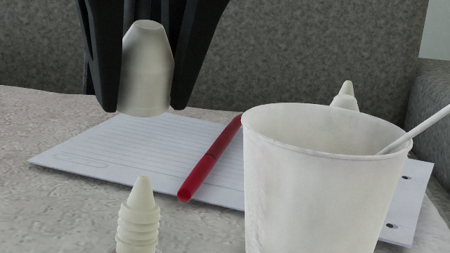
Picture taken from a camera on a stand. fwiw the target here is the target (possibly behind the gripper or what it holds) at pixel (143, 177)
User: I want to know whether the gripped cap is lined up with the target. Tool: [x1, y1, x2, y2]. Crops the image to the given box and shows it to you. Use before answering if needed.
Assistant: [30, 0, 280, 250]
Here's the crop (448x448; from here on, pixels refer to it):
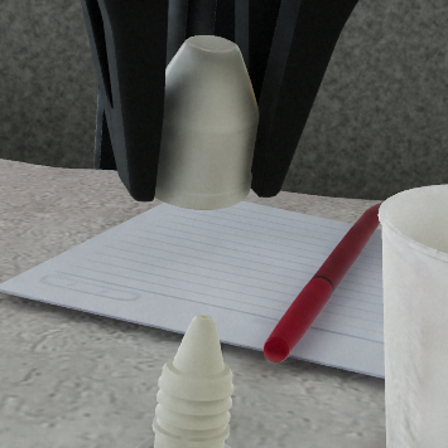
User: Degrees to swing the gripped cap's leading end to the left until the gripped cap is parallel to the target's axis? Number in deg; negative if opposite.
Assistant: -3
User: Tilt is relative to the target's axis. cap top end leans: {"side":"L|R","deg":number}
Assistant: {"side":"R","deg":3}
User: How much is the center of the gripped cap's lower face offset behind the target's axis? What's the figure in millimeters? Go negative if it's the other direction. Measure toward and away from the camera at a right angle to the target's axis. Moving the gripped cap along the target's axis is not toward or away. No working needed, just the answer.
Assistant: -0.6
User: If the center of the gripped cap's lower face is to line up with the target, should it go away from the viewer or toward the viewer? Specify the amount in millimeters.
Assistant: 0.6 mm away
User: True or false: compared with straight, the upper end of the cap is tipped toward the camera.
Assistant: True
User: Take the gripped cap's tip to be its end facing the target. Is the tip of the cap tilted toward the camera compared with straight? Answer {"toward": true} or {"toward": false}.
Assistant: {"toward": false}
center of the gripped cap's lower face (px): (194, 182)
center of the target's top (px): (204, 317)
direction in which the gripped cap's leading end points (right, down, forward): [-0.17, 0.86, 0.49]
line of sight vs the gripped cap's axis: 62°
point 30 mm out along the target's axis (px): (218, 154)
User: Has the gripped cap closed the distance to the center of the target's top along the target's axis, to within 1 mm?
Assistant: no
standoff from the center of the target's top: 24.8 mm
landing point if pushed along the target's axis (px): (183, 316)
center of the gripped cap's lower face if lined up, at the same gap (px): (215, 183)
